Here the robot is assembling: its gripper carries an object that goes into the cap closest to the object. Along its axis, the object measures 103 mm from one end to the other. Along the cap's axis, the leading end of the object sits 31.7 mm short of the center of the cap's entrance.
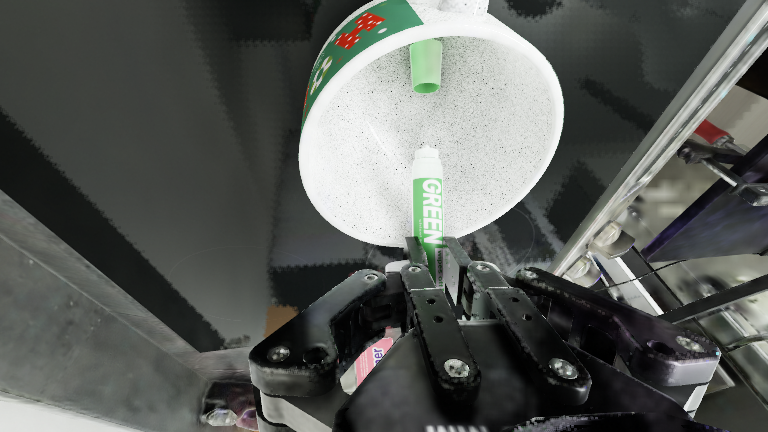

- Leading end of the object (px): x=426, y=145
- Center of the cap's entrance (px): x=426, y=88
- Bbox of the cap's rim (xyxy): [413, 82, 438, 93]
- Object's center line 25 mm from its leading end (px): x=427, y=187
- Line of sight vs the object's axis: 72.5°
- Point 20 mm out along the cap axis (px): x=426, y=123
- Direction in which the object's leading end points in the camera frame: [0.00, -1.00, 0.08]
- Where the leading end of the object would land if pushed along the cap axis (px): x=426, y=91
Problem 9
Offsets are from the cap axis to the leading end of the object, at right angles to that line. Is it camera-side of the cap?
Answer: No.
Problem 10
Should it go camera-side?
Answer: Yes.
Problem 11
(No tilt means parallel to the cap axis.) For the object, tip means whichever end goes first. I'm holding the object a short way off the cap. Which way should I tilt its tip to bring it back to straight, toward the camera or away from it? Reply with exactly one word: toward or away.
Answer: toward
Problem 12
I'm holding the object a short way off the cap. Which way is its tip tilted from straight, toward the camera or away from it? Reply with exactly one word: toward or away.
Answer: away
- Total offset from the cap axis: 4.8 mm
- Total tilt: 4.8°
